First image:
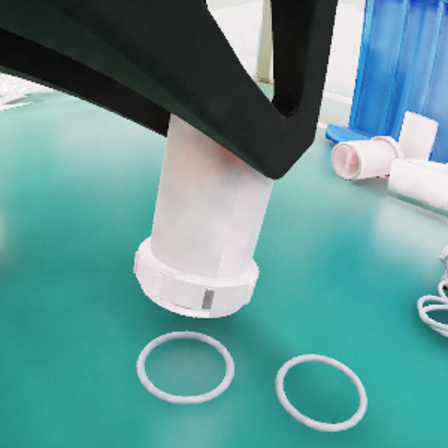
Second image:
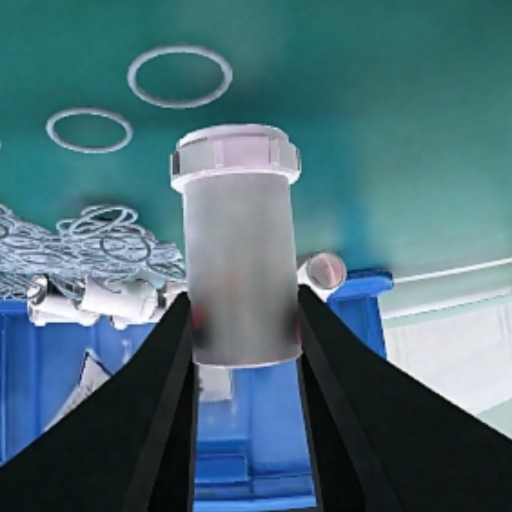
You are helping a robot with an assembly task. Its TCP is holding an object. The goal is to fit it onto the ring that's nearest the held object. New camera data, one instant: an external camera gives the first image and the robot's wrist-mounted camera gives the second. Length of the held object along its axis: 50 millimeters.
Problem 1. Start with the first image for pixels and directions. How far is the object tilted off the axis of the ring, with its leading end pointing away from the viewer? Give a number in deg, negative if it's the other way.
-7.3
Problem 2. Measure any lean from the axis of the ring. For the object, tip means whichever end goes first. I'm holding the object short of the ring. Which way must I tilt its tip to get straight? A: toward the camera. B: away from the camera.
B
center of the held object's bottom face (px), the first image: (192, 290)
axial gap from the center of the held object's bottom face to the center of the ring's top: 10.5 mm
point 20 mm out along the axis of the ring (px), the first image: (188, 297)
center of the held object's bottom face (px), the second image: (232, 141)
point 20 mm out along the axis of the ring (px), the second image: (181, 160)
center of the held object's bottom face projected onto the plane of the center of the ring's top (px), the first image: (190, 321)
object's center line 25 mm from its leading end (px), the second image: (239, 247)
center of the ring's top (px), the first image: (185, 362)
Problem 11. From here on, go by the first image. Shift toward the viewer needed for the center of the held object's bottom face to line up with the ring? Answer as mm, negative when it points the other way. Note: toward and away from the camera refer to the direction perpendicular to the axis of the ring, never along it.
15.7
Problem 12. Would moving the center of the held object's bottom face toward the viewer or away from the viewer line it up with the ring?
toward
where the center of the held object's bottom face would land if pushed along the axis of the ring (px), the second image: (229, 103)
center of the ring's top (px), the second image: (179, 81)
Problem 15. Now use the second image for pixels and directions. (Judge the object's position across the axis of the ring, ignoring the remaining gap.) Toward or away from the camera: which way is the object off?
Away from the camera
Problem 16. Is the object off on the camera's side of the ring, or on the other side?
the other side
